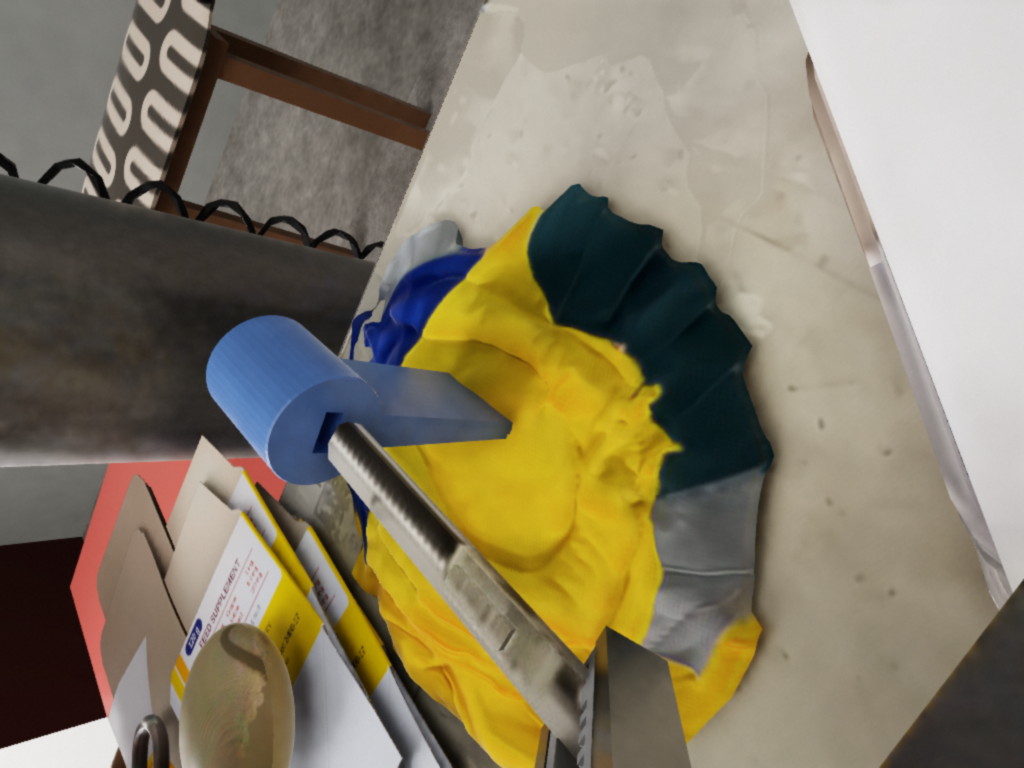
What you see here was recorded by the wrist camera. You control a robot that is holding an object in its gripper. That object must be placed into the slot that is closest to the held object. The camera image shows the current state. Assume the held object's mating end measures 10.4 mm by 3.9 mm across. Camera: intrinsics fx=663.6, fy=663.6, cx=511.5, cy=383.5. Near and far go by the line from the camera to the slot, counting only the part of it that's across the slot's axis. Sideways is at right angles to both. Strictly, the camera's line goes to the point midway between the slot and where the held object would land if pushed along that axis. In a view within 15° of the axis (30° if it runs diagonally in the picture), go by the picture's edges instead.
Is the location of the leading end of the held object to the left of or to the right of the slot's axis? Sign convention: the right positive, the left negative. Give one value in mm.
1.5

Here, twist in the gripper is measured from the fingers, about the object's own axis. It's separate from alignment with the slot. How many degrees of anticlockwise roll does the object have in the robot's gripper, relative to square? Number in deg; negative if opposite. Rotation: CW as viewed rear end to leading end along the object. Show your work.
Across its leading end, its midline runs from (332, 449) to (347, 421)
Square in the fingers, that would run from (332, 450) to (346, 421)
So it's rolled about 2° clockwise
Answer: -2

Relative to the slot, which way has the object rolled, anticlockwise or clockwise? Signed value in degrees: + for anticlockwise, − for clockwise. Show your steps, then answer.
Across its leading end, its midline runs from (332, 449) to (347, 421)
Matched to the slot, that would run from (334, 450) to (345, 421)
So it's rolled about 8° clockwise
Answer: -8

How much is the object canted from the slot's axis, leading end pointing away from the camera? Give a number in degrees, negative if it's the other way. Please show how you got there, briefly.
Leading end at (339, 435)
50 mm back along its center line: (458, 571)
If it were straight, that would be at (468, 567)
The difference has a component of 4.2 px nearer to the camera
At about 2.53 px/mm, that's 4.2 / 2.53 = 1.7 mm
Its rear end leans asin(1.7 / 50) = 2° that way, so its leading end points further from the camera
Answer: 2

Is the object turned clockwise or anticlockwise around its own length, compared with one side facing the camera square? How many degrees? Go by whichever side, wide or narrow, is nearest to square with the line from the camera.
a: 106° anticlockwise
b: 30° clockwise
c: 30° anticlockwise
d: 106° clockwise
c

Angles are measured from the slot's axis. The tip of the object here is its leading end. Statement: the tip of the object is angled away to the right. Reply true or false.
true

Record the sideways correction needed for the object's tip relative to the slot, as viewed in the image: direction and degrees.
Left, 2°

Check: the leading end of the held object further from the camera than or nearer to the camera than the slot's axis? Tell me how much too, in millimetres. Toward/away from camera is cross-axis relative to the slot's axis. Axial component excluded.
2.6 mm further

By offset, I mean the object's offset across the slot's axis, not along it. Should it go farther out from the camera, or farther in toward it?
Farther in toward the camera, 2.6 mm.

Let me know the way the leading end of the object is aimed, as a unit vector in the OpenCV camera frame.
[-0.62, -0.48, 0.62]

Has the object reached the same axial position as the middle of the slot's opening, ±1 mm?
Yes

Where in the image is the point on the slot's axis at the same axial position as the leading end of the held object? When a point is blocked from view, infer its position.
(329, 434)

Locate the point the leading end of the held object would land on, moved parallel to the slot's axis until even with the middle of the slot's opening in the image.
(337, 433)

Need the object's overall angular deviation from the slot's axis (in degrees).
3
